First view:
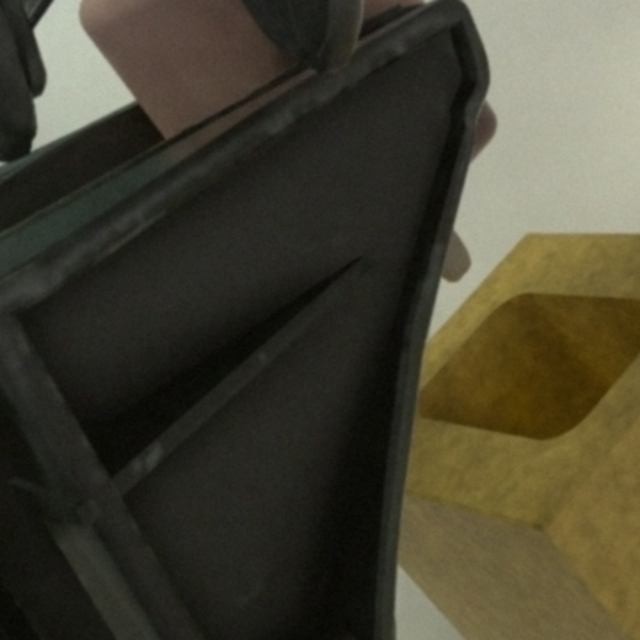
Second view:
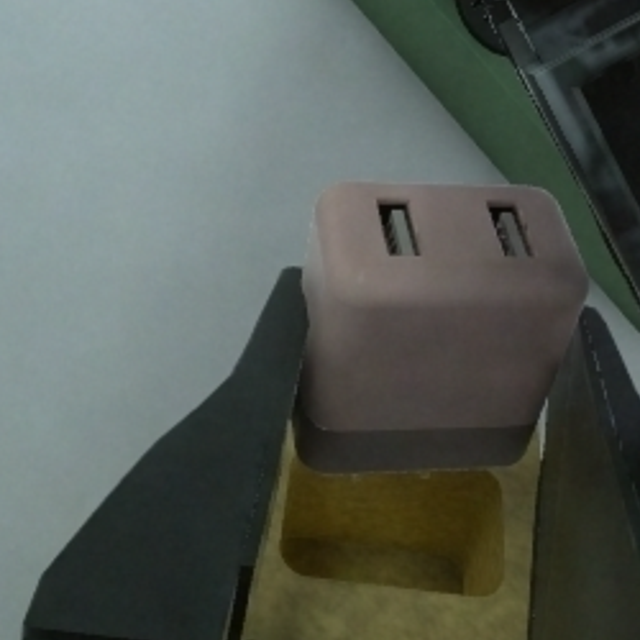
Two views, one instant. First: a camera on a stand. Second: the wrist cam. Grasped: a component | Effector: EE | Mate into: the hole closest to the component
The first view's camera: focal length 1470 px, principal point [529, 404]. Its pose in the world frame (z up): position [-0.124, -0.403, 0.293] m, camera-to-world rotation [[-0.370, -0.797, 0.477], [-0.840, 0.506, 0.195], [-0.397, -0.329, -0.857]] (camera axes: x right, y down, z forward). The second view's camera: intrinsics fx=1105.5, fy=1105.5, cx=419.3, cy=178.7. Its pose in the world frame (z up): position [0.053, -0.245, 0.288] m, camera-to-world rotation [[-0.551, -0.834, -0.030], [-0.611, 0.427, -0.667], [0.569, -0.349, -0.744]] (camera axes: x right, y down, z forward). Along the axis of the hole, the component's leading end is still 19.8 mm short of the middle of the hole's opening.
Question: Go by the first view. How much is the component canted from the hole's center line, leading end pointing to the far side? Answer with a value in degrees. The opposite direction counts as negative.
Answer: -1.6
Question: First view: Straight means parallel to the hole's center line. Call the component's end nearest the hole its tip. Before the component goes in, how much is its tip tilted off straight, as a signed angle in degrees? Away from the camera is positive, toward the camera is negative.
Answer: -1.6°
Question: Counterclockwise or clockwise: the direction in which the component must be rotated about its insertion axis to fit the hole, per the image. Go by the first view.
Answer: clockwise
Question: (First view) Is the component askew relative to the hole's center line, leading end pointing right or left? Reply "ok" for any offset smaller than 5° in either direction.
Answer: ok
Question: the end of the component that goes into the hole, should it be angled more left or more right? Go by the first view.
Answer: right
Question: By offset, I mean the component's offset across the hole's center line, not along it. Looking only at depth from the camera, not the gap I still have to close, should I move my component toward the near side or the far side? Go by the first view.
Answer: Toward the near side.
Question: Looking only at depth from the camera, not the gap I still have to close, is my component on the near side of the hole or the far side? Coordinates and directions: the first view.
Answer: It's on the far side.
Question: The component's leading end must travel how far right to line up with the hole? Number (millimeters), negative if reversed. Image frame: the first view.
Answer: +4.8
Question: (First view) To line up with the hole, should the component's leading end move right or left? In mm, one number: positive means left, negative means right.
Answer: -4.8
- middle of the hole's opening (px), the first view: [534, 360]
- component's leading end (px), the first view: [434, 279]
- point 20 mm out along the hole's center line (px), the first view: [463, 266]
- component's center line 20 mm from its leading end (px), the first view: [361, 174]
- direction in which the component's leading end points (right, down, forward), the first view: [0.51, 0.74, 0.45]
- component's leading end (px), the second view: [388, 471]
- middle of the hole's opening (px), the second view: [395, 517]
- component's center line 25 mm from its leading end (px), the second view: [412, 383]
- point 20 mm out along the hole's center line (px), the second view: [414, 460]
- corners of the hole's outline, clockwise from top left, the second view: [293, 440], [501, 468], [506, 600], [275, 572]
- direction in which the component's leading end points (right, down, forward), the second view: [-0.19, 0.77, 0.61]
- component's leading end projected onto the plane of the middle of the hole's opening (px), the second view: [370, 527]
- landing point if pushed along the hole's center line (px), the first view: [504, 371]
